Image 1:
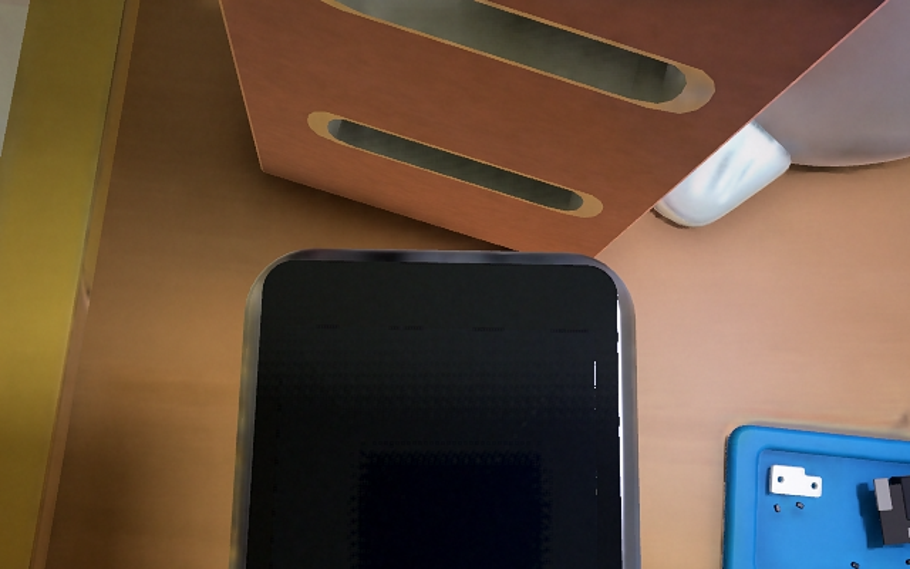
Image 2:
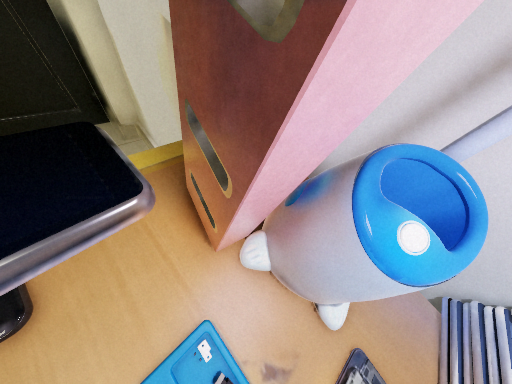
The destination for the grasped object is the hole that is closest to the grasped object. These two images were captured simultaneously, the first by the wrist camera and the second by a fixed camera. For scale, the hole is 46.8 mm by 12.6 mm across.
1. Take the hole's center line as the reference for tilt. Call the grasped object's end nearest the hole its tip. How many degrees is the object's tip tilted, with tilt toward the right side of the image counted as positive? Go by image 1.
-15°
